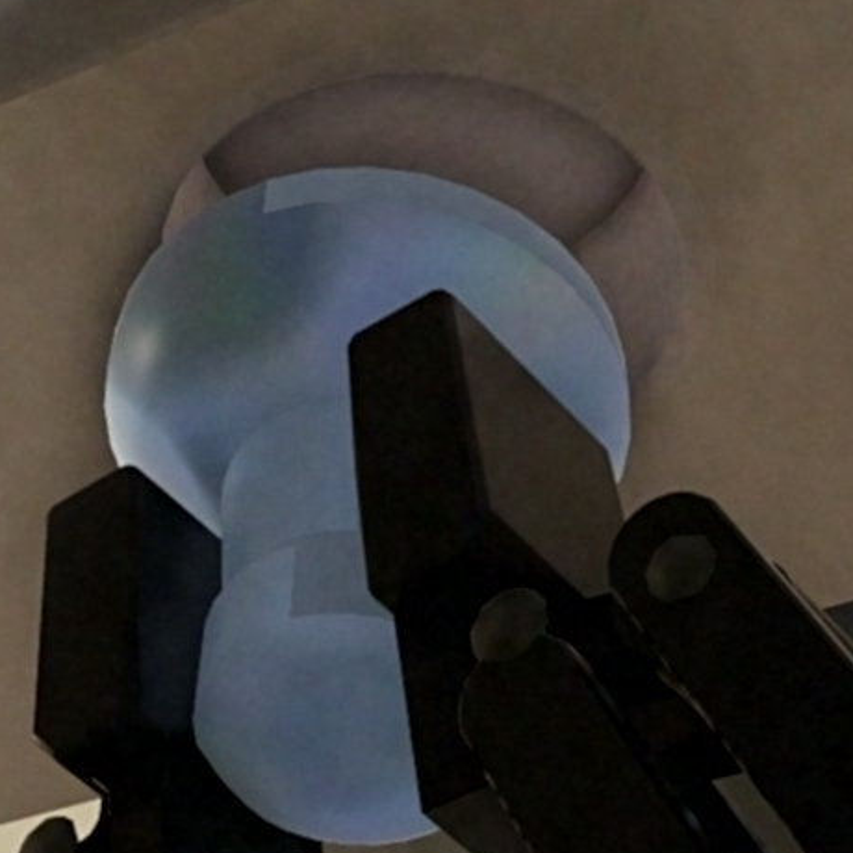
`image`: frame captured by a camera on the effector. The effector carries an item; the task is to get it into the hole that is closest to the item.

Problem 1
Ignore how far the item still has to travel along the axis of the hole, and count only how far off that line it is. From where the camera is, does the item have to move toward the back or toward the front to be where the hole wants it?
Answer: front
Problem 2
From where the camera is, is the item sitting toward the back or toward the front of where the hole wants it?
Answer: back
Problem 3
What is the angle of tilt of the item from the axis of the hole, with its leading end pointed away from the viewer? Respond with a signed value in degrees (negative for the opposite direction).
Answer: 7
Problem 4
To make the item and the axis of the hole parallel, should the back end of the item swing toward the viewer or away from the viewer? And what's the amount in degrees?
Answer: 7° away
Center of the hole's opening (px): (418, 279)
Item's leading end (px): (364, 384)
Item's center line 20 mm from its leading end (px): (355, 585)
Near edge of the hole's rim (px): (425, 69)
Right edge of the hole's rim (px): (684, 291)
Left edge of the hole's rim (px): (160, 267)
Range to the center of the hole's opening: 15.8 cm
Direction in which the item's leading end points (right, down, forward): [0.14, -0.45, 0.88]
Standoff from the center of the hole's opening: 4.7 mm
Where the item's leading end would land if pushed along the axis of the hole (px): (366, 337)
